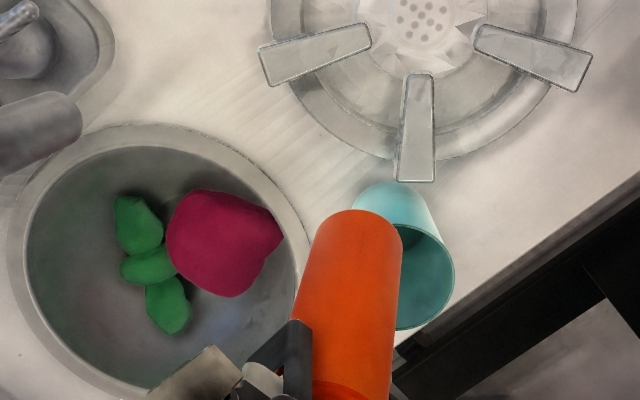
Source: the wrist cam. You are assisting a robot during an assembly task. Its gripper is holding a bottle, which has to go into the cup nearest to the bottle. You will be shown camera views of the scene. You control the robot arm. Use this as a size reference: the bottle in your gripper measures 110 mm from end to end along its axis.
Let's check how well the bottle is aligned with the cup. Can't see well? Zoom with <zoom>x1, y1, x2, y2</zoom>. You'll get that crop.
<zoom>180, 10, 570, 400</zoom>
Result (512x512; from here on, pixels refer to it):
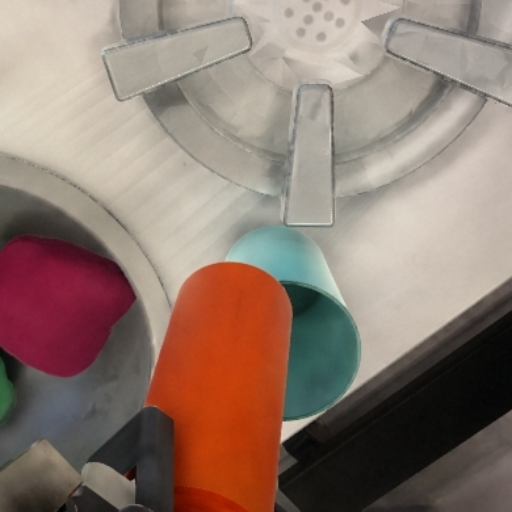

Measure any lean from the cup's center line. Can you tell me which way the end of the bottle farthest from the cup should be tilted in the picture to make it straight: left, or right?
Right

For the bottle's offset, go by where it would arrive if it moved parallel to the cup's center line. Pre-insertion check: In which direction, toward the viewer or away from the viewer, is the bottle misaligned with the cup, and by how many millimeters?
Toward the viewer, 18 mm

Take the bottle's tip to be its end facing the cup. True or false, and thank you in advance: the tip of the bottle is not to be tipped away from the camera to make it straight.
False

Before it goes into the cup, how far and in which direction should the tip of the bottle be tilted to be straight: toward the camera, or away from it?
13° away from the camera
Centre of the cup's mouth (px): (282, 353)
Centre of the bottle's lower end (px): (234, 307)
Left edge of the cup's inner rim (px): (208, 355)
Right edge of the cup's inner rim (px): (357, 350)
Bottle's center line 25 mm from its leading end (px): (223, 364)
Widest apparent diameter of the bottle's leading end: 116 px
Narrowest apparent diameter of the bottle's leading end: 92 px
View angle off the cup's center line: 27 degrees
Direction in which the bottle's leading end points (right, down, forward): [0.17, -0.54, 0.83]
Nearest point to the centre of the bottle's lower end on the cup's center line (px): (283, 362)
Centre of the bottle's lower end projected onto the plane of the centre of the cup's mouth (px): (234, 299)
